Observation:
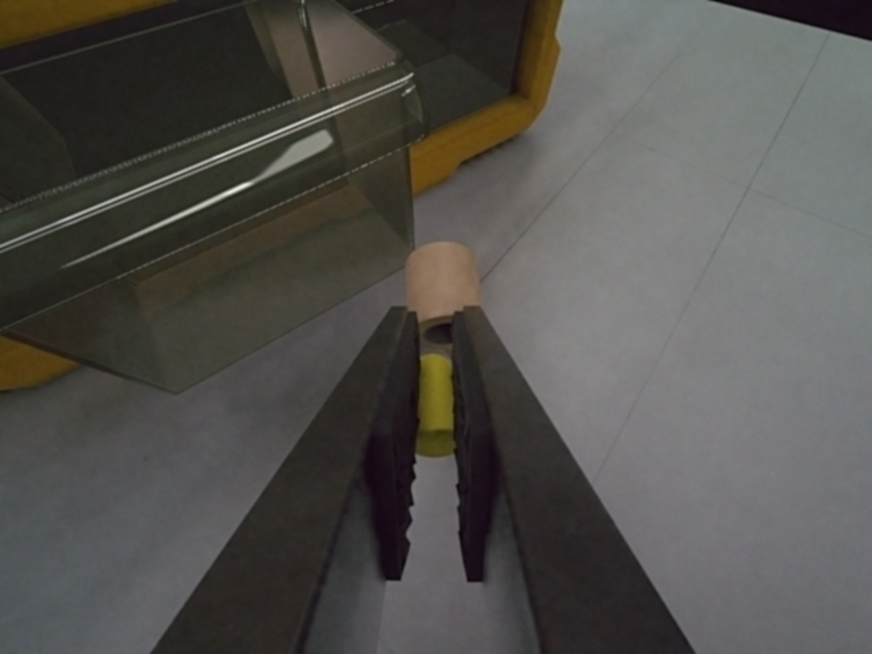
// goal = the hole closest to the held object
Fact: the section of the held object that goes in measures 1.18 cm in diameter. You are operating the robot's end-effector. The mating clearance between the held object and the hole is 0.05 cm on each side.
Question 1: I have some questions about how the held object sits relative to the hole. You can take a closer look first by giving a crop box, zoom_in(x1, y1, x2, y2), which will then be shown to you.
zoom_in(320, 280, 510, 470)
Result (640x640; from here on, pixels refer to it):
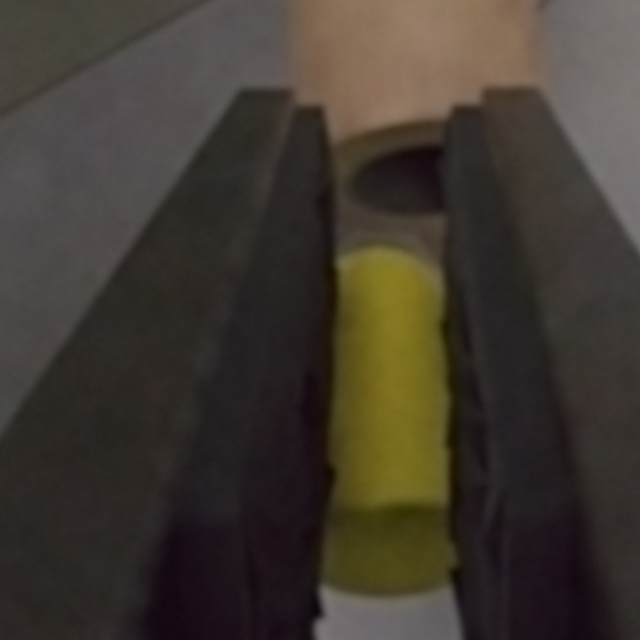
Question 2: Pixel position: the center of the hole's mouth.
[428, 182]
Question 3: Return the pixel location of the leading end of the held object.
[374, 266]
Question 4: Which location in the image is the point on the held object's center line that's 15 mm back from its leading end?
[387, 430]
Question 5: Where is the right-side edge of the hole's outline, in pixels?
[507, 175]
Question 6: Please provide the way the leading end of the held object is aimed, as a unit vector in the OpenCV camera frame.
[-0.07, -0.68, 0.73]
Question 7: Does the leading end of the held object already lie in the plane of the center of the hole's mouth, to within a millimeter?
no
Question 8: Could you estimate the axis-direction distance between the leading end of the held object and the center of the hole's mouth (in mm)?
6.5
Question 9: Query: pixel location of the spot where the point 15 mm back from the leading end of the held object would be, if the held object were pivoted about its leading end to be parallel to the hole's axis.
[387, 458]
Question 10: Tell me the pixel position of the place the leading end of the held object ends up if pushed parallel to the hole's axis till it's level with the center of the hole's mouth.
[369, 192]
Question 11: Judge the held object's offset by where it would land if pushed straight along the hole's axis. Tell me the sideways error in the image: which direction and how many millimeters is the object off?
Left, 4.8 mm
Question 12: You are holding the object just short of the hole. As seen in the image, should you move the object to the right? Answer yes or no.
Yes
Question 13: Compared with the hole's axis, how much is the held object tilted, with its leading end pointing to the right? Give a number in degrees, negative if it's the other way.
-1
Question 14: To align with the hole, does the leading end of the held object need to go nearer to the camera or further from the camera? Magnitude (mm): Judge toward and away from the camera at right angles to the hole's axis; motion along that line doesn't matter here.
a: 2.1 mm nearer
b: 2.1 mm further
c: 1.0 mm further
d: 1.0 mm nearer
d
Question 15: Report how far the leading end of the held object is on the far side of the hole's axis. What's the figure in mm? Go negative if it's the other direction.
+1.0
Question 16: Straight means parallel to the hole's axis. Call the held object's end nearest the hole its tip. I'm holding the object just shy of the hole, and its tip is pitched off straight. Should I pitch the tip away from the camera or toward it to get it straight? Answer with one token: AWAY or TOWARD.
TOWARD
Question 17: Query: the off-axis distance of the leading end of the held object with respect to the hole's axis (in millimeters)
5.0
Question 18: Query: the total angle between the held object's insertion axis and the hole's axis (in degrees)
19
